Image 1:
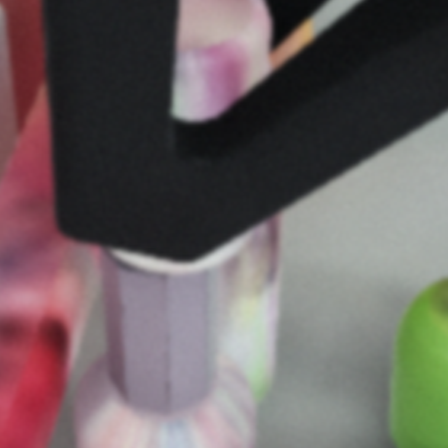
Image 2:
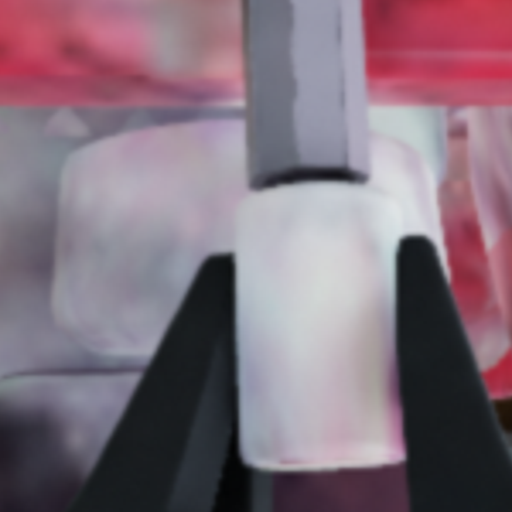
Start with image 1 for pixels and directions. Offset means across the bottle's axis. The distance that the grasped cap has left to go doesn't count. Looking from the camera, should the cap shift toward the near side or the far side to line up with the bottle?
Far side
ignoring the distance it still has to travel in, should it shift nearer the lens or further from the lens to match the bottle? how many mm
further from the lens, 0.8 mm
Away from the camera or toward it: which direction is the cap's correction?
Away from the camera.
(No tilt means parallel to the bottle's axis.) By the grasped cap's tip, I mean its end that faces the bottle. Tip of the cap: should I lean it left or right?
Right.
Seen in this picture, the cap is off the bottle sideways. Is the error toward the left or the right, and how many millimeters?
Toward the right, 1.6 mm
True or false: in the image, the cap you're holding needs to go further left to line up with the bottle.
True
